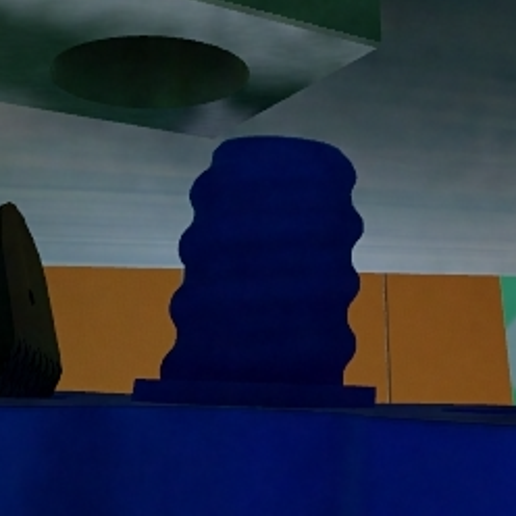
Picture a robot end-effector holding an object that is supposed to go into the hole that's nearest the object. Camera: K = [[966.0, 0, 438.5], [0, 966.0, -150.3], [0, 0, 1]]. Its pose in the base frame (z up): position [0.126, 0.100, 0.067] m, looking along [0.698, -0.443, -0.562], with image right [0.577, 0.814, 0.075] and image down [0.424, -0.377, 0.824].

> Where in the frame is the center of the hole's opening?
(151, 75)
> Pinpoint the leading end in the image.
(284, 149)
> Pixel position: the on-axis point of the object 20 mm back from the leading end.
(266, 323)
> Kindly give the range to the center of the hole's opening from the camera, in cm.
12.2 cm
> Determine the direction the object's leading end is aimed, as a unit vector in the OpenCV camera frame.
[0.03, -0.87, 0.49]
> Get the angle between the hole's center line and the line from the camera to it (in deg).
68 degrees
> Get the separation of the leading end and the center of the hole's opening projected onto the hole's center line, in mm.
5 mm
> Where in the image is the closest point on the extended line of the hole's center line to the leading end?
(147, 120)
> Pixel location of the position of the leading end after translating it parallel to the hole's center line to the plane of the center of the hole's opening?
(284, 108)
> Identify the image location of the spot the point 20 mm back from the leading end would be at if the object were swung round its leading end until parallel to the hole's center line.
(281, 321)
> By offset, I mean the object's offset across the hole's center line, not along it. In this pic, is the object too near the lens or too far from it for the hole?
Too far
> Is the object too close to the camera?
No.
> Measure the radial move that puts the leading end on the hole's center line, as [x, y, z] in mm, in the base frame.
[-19.8, -2.9, 0.0]
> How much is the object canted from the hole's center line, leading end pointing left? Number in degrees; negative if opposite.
-5
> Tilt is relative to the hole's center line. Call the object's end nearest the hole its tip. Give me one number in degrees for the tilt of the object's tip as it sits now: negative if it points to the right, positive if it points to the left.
-5°
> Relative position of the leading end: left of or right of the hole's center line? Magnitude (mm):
Right, 16 mm
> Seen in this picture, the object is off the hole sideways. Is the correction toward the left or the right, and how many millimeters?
Toward the left, 16 mm
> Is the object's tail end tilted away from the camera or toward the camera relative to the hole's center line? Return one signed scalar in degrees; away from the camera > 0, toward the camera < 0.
+6
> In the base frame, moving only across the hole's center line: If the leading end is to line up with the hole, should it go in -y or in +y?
-y
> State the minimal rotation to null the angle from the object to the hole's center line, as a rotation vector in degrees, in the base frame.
[-8, -1, 0]
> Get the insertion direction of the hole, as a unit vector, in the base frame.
[0.00, 0.00, -1.00]
